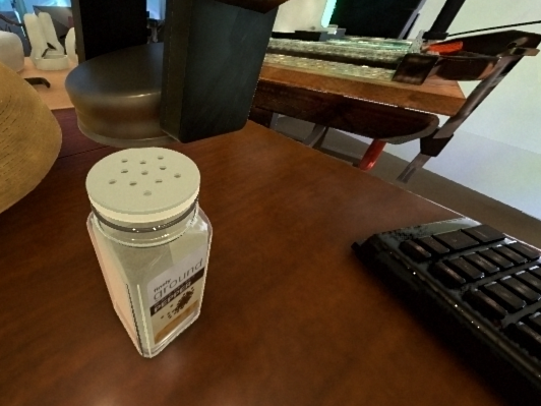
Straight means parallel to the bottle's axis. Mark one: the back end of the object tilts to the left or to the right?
left

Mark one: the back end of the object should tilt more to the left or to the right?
right

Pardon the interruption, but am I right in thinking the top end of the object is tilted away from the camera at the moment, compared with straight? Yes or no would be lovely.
No

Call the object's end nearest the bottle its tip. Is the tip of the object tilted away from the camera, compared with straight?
Yes

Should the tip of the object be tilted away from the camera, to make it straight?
No

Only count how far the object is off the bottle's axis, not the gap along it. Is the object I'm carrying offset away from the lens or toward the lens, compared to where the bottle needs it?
It's offset away from the lens.

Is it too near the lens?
No

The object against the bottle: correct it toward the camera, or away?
toward the camera

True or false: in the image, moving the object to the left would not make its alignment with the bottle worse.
True

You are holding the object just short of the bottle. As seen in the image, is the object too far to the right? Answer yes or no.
Yes
